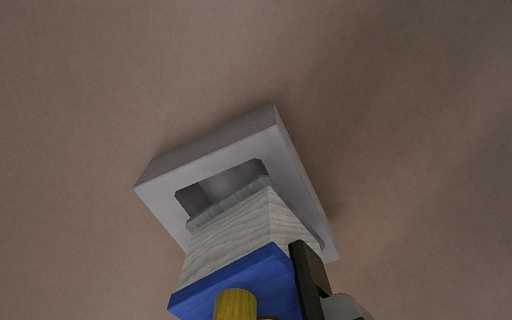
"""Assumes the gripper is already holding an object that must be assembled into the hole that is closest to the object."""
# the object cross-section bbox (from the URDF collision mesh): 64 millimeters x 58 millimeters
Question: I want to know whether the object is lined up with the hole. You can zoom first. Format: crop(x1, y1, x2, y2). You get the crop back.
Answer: crop(110, 20, 410, 320)
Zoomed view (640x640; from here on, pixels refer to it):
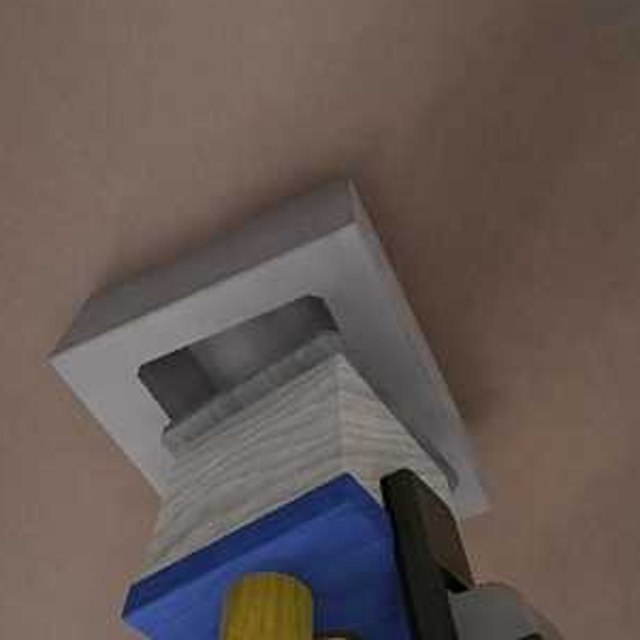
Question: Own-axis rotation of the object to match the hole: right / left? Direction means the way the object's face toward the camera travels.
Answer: right
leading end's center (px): x=313, y=454
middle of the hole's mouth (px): x=275, y=414
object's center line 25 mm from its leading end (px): x=312, y=528
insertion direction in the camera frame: [0.01, -0.48, 0.88]
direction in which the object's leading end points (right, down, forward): [0.01, -0.48, 0.87]
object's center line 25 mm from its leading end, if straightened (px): x=312, y=527
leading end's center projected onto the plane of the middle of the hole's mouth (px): x=313, y=416
